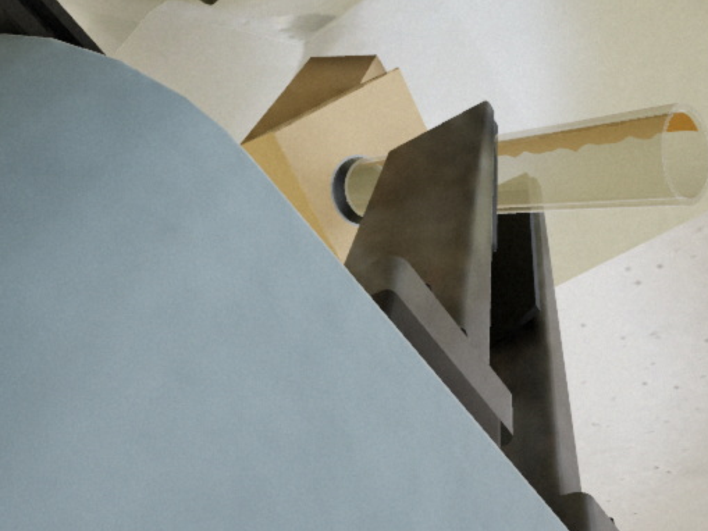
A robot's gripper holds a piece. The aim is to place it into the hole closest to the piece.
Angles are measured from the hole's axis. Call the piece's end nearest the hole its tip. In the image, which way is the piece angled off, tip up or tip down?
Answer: Tip up
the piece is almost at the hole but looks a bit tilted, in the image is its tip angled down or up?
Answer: its tip is angled up.
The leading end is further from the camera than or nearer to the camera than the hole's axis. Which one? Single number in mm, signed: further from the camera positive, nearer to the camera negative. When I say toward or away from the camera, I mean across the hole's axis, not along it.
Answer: -3
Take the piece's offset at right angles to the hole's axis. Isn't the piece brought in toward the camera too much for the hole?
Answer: Yes
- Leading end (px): (369, 188)
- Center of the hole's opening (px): (361, 190)
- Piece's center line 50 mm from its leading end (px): (488, 175)
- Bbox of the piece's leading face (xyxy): [344, 157, 394, 218]
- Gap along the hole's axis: 9 mm
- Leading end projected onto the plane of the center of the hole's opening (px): (353, 191)
